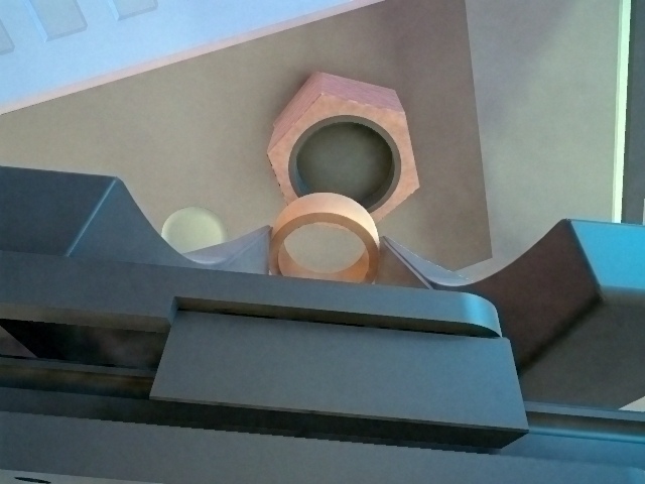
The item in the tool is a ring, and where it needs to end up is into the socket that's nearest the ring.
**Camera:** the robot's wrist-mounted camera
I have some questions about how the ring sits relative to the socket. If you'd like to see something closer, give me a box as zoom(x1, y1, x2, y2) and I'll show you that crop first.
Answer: zoom(200, 40, 470, 310)
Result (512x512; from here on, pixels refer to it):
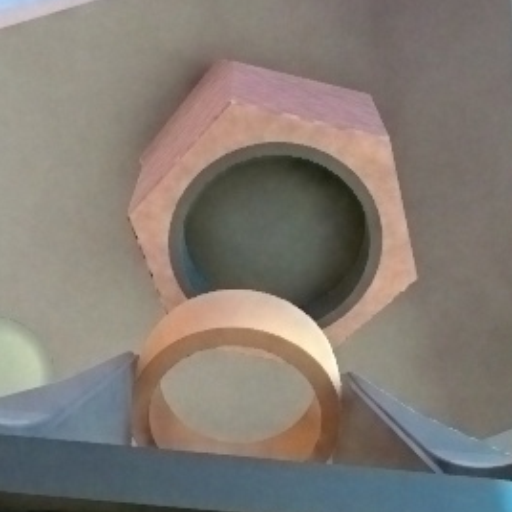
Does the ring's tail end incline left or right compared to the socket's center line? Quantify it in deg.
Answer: Left, 1 degree
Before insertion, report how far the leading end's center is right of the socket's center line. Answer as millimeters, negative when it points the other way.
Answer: -8
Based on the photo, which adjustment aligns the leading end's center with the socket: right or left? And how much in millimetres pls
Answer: Right, 8 mm
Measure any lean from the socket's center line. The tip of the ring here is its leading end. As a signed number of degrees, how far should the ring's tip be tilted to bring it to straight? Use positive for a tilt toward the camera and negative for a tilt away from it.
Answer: +2°
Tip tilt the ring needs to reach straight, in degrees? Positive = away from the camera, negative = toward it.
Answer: -2°
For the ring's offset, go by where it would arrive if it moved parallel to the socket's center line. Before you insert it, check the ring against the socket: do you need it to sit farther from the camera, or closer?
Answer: Closer
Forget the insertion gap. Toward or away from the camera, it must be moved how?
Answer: Toward the camera
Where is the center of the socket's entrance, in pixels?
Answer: (274, 248)
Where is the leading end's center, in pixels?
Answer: (237, 378)
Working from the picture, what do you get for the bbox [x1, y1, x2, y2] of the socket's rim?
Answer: [181, 155, 370, 330]
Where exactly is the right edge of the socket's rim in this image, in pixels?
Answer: (369, 247)
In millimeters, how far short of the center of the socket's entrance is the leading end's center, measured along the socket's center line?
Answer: 27 mm
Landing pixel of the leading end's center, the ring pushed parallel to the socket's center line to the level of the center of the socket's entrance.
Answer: (239, 313)
